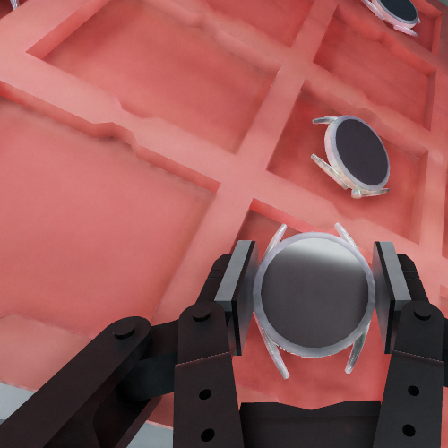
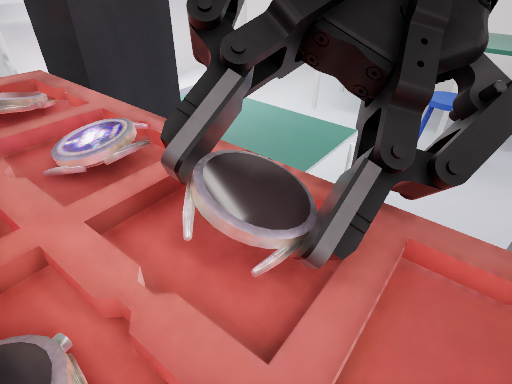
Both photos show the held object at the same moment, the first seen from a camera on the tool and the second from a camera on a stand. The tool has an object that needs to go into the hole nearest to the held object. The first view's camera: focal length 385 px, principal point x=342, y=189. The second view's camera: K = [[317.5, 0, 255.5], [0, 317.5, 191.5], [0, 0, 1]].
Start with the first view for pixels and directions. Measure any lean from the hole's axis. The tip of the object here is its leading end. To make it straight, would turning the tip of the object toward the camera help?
Yes
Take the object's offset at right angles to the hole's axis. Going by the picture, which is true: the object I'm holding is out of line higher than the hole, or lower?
higher
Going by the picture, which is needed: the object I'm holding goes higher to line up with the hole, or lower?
lower
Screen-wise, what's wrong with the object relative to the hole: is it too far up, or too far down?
It's too far up on the screen.
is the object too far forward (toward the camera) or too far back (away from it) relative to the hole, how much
too far forward, 7.0 mm
